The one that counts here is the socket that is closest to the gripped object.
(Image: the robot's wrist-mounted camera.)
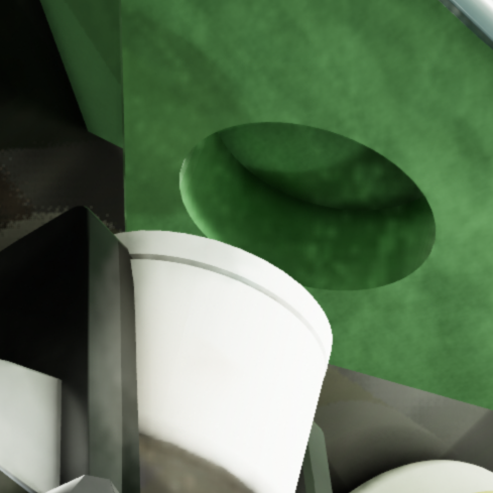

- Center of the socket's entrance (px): [304, 213]
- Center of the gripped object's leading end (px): [198, 312]
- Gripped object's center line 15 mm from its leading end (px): [159, 429]
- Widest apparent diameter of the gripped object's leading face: 276 px
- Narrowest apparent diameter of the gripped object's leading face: 139 px
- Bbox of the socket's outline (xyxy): [179, 122, 435, 290]
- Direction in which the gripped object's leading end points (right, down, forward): [0.26, -0.80, 0.54]
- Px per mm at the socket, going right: 8.1
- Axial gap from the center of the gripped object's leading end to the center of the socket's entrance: 20.1 mm
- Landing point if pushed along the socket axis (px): [247, 175]
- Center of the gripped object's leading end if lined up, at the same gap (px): [261, 349]
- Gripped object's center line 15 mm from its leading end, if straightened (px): [156, 429]
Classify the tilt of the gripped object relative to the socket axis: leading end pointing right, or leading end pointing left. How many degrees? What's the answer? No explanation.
1° left
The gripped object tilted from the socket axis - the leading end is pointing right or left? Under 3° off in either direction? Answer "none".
none
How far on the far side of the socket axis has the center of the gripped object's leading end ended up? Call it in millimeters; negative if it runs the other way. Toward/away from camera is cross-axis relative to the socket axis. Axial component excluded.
-3.6
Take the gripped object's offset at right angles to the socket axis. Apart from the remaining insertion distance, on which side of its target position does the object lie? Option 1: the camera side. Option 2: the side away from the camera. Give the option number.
1
